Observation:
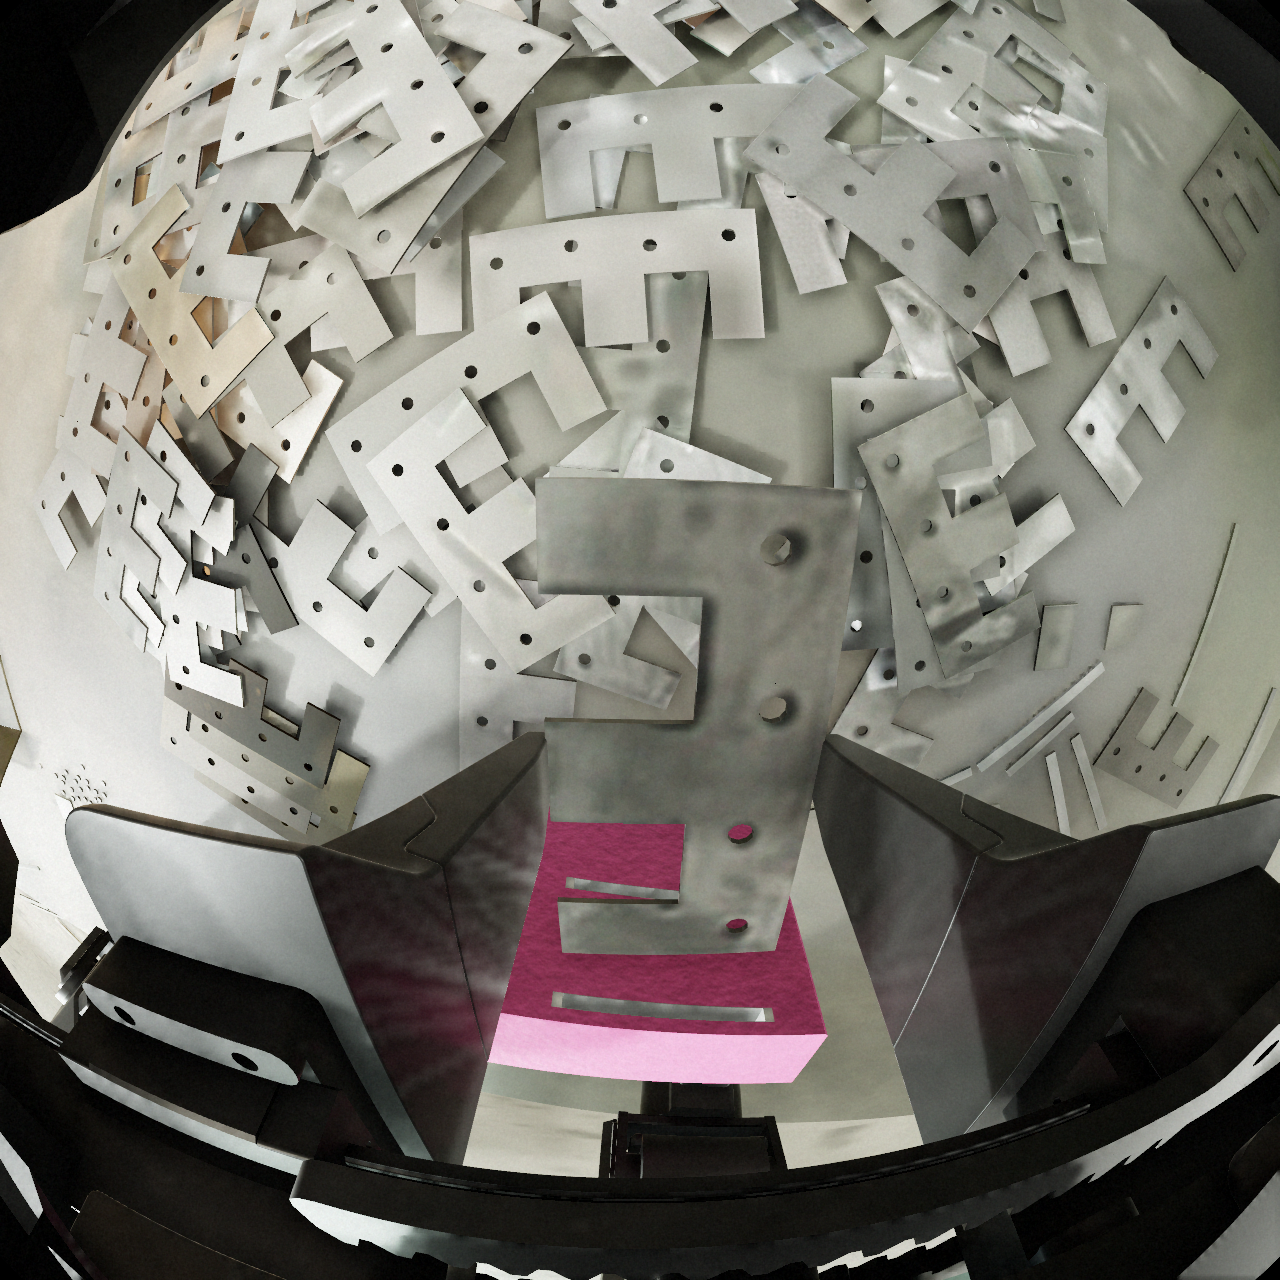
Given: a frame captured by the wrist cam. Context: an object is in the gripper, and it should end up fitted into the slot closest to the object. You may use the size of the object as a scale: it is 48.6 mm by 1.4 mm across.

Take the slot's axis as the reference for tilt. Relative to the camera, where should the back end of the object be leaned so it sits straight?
Away from the camera
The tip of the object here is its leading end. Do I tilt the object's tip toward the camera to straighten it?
Yes.
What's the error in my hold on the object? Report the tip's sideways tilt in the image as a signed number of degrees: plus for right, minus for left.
8.1°
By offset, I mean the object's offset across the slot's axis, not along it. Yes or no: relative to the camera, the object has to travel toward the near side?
Yes
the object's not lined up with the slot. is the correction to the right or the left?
to the right
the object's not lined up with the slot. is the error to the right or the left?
to the left
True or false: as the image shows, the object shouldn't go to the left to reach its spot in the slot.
True
